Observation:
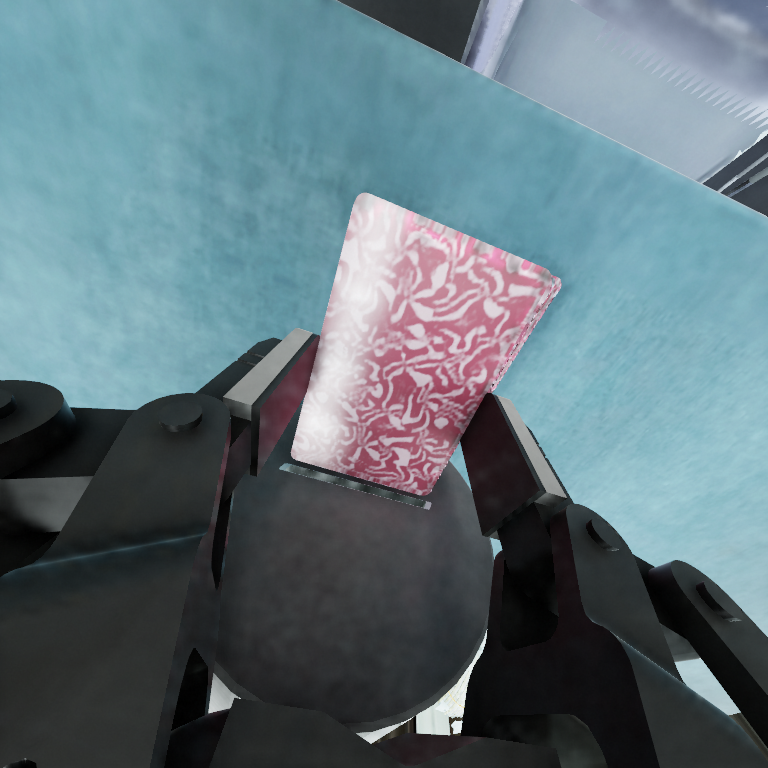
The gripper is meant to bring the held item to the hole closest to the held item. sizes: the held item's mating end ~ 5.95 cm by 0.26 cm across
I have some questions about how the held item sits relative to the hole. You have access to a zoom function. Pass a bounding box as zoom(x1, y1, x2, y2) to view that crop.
zoom(90, 110, 540, 560)
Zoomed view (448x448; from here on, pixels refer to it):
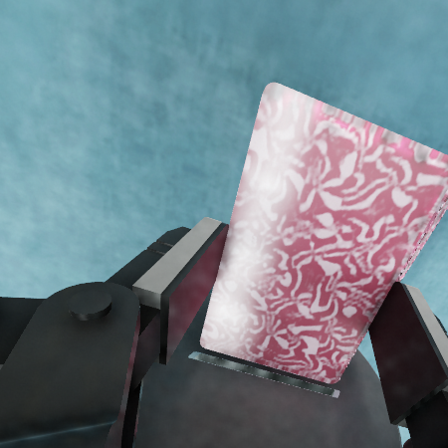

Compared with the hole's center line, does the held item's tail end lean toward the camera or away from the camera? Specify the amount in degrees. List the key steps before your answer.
If it were straight, the held item would be seen about 42° from end-on
It's seen about 47° from end-on
Its tail end leans 47 - 42 = 5° away from the camera, so its leading end points toward the camera
Answer: 5° away

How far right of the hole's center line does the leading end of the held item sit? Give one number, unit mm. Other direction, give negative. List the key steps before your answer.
Leading end at [270, 367], hole at [267, 375]
Gap along the axis ≈ 5.0 mm
Pushed straight in, it lands at [267, 375]
Its miss has a component of 0.5 px left
Scale that way ≈ 2.4 px/mm
Offset = 0.5 / 2.4 = 0.2 mm
Answer: -0.2

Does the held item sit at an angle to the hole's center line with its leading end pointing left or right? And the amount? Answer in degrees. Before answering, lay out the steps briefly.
Leading end at [270, 367]
50 mm back along its center line: [317, 258]
If it were straight, that would be at [314, 261]
The difference has a component of 1.1 px right
At about 3.09 px/mm, that's 1.1 / 3.09 = 0.4 mm
Its tail end leans asin(0.4 / 50) = 0° that way
Answer: 0°

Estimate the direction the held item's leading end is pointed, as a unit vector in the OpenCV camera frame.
[-0.35, 0.87, 0.36]

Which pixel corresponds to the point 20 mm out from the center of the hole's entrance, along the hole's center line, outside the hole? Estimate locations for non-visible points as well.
[282, 340]

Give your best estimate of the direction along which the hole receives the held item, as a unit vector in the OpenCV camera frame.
[-0.32, 0.84, 0.44]

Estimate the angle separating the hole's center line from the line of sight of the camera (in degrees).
40

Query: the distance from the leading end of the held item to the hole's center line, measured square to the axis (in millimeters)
0.3
